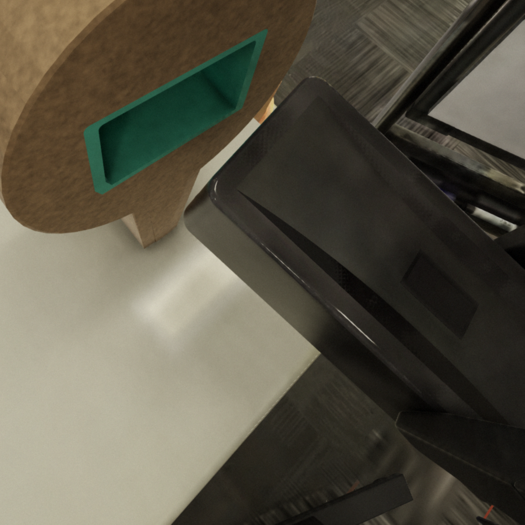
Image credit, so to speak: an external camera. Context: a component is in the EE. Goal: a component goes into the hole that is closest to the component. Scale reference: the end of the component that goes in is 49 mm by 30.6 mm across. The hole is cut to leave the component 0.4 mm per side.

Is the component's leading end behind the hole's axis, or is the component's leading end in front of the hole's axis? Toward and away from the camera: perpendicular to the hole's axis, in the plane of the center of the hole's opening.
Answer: Behind

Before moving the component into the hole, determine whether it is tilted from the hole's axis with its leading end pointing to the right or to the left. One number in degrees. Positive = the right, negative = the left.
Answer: -6

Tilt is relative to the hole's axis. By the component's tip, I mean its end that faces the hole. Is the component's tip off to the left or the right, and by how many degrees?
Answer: The left, 6°

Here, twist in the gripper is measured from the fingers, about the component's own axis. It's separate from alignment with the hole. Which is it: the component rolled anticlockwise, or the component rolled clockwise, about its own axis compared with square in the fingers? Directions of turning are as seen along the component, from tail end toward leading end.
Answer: Anticlockwise

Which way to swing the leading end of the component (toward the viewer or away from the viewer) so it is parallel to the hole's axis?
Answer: Away

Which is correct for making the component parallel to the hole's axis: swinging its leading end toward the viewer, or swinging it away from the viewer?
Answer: Away
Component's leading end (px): (241,145)
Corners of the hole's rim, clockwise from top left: (97,127), (259,37), (235,109), (106,188)
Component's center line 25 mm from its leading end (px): (307,207)
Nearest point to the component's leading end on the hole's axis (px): (218,160)
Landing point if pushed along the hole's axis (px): (203,103)
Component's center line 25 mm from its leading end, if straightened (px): (302,213)
